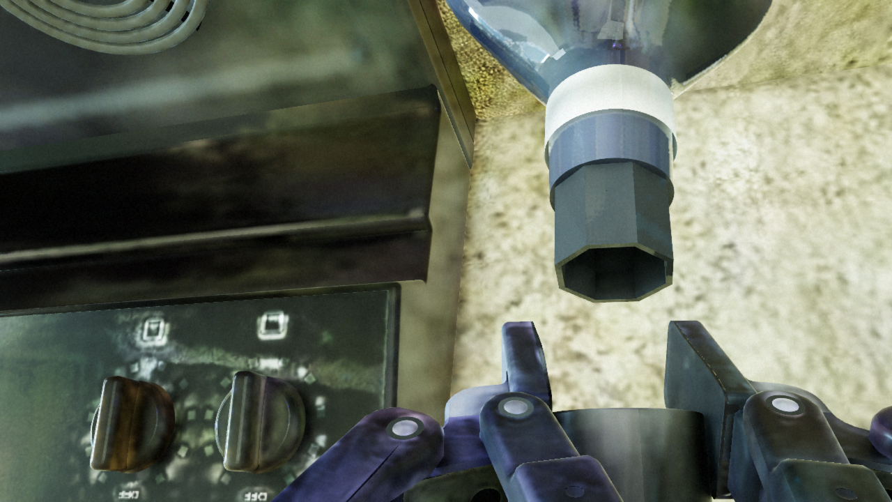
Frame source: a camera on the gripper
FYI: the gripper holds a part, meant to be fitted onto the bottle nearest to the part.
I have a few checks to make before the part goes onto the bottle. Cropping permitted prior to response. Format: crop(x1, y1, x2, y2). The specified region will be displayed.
crop(470, 132, 840, 502)
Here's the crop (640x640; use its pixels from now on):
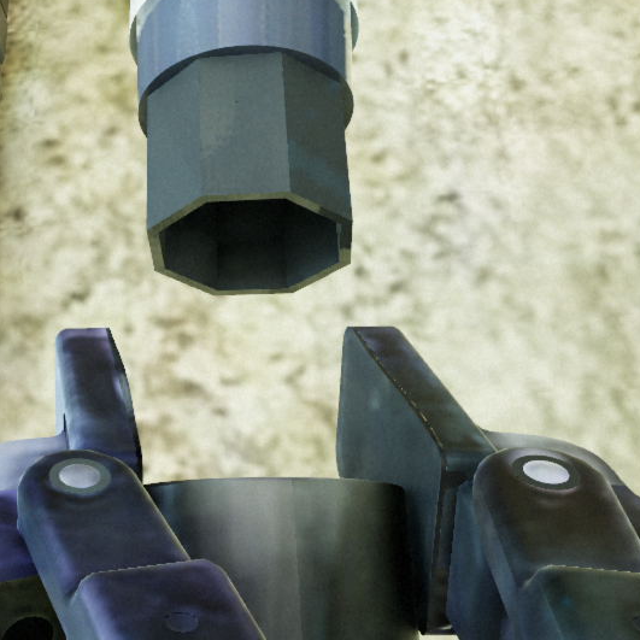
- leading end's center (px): (259, 490)
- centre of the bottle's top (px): (249, 247)
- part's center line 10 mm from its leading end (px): (264, 580)
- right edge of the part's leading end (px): (405, 489)
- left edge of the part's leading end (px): (120, 492)
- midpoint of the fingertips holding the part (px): (225, 389)
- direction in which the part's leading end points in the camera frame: [0.01, -0.95, 0.31]
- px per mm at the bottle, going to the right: 8.1
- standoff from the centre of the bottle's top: 31 mm
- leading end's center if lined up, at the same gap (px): (258, 480)
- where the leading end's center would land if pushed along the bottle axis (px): (250, 260)
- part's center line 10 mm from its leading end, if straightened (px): (262, 576)

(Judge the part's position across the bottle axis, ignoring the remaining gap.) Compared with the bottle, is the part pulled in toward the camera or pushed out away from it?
Pushed out

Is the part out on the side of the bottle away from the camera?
Yes

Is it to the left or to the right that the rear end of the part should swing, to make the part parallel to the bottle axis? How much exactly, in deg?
1° left

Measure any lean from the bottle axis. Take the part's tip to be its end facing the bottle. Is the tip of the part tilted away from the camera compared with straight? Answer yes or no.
no

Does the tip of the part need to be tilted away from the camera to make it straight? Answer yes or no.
yes

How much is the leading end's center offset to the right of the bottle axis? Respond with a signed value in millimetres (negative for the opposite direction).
0
